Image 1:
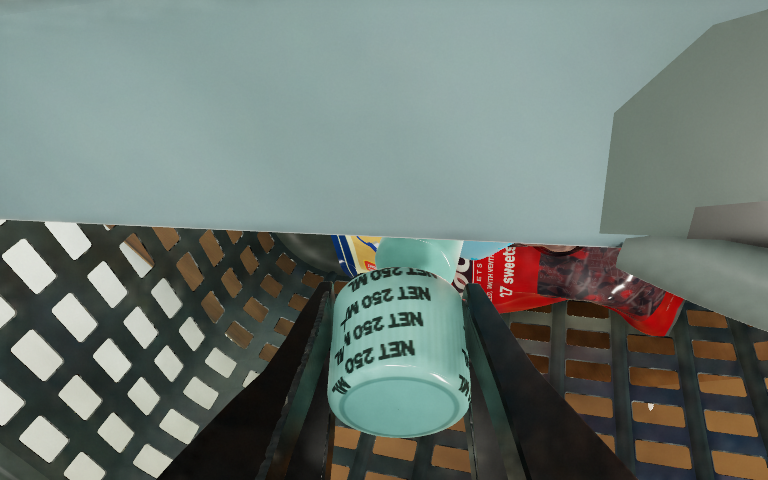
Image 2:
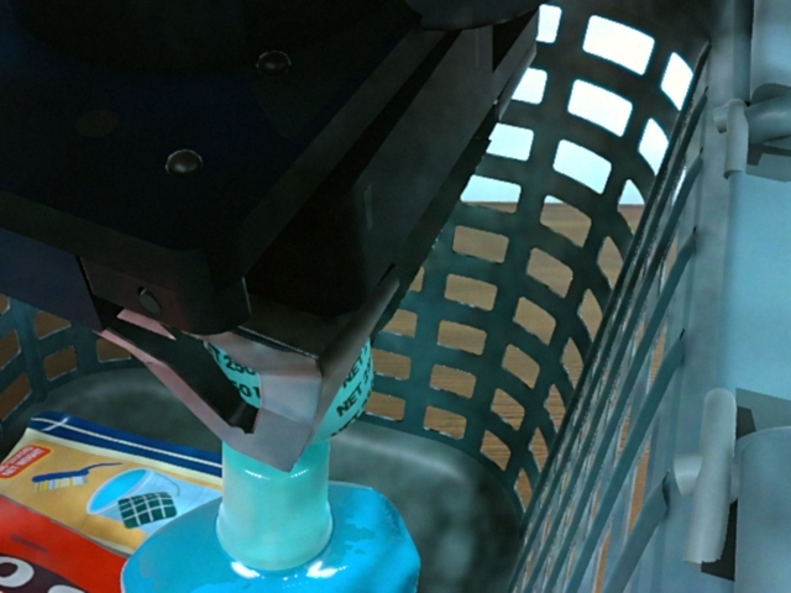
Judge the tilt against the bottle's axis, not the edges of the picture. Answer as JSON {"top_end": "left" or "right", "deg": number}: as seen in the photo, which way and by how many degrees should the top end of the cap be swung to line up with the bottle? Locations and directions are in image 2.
{"top_end": "right", "deg": 7}
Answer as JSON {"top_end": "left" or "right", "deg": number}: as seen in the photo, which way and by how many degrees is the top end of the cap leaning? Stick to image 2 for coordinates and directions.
{"top_end": "left", "deg": 7}
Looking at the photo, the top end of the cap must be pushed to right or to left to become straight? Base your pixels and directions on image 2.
right
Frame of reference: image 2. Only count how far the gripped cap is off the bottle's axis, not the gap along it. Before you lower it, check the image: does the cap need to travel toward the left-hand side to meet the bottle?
Yes
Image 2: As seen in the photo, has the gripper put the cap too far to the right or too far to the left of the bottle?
It has put it too far to the right.
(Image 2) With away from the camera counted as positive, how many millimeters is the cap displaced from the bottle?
-3 mm
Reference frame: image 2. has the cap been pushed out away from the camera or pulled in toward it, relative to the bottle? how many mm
pulled in toward the camera, 3 mm
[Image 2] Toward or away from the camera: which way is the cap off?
Toward the camera
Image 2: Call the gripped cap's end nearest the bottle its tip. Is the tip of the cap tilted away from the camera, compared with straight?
Yes
